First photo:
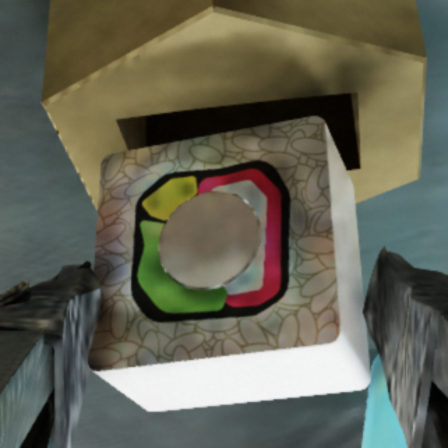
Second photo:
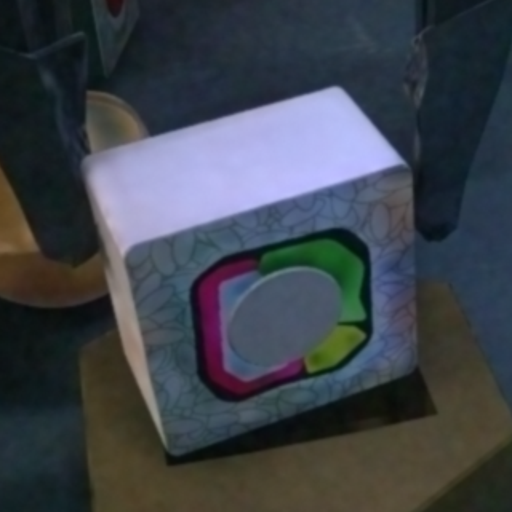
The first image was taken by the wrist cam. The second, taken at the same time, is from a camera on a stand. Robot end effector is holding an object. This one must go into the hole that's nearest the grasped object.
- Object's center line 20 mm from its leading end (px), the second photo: (255, 259)
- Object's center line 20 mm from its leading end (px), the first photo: (231, 278)
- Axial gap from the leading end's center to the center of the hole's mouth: 4 mm
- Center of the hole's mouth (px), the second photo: (289, 385)
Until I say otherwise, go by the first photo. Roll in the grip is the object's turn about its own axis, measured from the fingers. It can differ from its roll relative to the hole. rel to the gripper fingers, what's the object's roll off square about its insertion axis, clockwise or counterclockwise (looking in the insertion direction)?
counterclockwise
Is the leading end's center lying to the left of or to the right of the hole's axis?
Left
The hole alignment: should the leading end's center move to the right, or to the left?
Right
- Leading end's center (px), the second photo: (270, 366)
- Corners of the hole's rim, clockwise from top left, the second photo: (149, 357), (396, 313), (439, 416), (167, 468)
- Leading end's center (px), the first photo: (229, 167)
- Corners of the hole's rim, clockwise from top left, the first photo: (115, 118), (357, 90), (361, 170), (145, 192)
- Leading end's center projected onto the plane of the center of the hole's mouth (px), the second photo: (272, 387)
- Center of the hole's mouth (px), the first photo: (243, 145)
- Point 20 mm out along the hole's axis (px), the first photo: (249, 251)
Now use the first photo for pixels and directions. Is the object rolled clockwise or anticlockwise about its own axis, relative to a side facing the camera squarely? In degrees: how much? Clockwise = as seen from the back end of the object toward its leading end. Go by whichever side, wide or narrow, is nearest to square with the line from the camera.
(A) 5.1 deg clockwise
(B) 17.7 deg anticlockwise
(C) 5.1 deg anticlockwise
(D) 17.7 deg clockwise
B
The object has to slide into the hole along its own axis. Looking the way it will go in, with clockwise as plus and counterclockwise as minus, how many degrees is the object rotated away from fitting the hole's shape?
-10.3°
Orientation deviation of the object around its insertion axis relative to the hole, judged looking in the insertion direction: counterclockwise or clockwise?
counterclockwise
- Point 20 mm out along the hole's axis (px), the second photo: (280, 279)
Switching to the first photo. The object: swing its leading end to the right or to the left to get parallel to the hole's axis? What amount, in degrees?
1.5 deg left
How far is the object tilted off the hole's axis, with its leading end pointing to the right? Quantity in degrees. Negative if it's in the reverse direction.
+1.5
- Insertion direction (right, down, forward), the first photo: [-0.03, -0.84, 0.55]
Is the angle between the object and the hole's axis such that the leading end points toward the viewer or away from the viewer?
Toward
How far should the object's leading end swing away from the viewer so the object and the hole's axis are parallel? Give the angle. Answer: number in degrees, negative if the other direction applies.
+1.8
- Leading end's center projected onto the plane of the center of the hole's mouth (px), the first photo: (228, 145)
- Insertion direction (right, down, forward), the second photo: [0.03, 0.78, 0.62]
